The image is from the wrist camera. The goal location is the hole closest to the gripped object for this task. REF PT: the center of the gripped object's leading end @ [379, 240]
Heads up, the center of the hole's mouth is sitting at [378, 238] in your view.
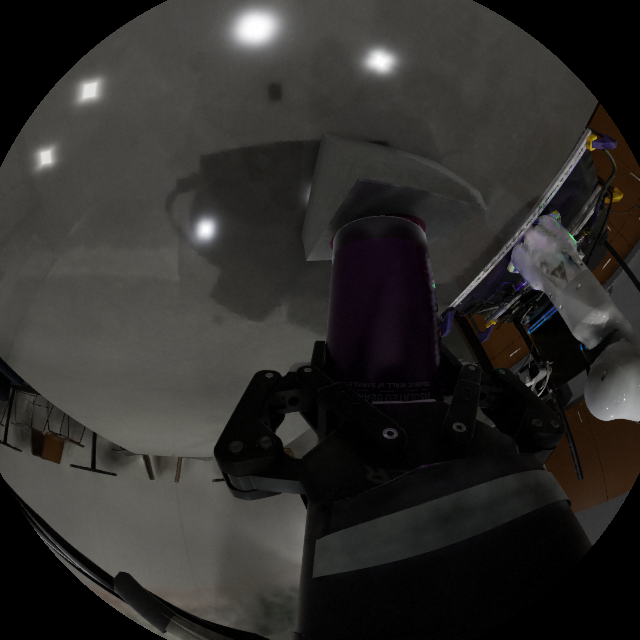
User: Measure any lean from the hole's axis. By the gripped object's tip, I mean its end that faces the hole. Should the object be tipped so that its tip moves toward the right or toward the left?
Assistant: Its tip should move toward the left.
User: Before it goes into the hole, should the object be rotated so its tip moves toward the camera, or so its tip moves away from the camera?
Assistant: It should be rotated so its tip moves toward the camera.
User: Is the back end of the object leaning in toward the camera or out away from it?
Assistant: toward
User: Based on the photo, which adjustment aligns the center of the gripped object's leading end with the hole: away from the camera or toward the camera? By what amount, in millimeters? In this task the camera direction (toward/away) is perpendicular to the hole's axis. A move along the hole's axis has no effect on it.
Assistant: away, 20.2 mm
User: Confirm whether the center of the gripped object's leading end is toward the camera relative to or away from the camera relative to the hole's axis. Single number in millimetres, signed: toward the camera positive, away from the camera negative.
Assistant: +20.2
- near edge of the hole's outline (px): [373, 218]
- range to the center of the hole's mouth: 20.3 cm
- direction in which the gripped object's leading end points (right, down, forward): [0.04, -0.98, 0.19]
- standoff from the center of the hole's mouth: 10.5 mm
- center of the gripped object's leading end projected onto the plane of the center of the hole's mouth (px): [376, 227]
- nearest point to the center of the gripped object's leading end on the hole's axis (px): [381, 250]
